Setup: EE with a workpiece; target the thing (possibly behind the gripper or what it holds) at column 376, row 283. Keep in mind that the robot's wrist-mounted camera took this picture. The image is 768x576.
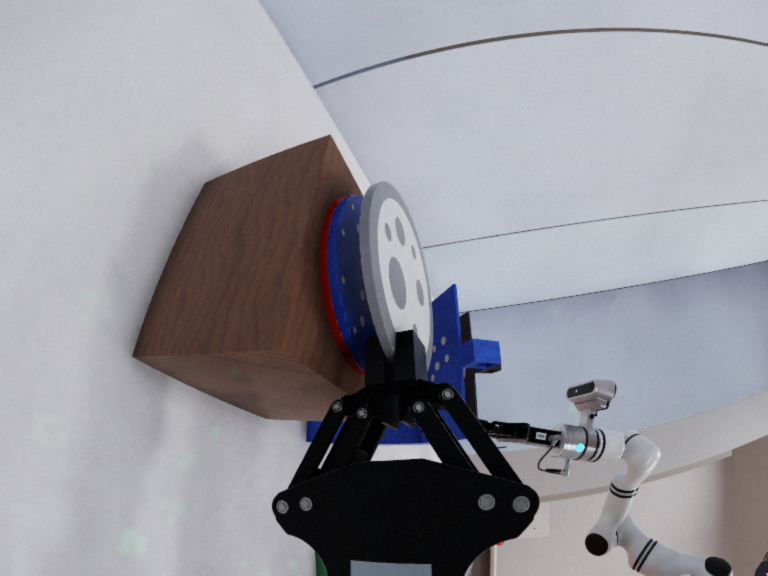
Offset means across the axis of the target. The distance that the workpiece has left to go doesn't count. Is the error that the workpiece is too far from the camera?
No

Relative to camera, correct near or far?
Far

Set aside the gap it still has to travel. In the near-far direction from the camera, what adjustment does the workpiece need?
Move it farther from the camera.
